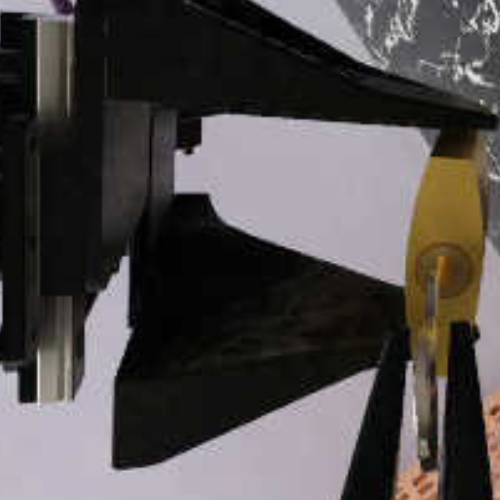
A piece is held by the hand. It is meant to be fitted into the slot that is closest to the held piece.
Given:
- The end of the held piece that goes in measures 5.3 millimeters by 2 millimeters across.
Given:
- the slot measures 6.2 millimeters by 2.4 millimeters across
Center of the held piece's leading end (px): (433, 275)
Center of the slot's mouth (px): (443, 271)
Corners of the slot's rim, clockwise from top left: (438, 256), (450, 257), (448, 286), (436, 285)
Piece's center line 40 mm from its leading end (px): (424, 438)
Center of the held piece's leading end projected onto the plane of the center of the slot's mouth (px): (435, 268)
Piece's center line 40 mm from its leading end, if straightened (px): (399, 411)
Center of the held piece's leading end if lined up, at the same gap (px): (441, 278)
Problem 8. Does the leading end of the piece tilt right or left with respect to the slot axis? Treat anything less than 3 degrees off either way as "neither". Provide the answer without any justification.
Left
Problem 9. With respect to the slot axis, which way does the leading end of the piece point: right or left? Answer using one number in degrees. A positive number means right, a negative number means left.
-6
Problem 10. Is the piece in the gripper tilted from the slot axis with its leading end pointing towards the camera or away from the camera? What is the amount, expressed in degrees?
Towards, 5 degrees
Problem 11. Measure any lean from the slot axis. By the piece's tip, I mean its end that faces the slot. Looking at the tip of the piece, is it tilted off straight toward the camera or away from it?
Toward
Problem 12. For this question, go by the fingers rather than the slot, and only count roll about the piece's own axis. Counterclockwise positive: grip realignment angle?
-11°
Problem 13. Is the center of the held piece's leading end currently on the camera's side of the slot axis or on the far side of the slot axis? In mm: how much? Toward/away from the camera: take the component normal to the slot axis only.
Camera's side, 0.1 mm
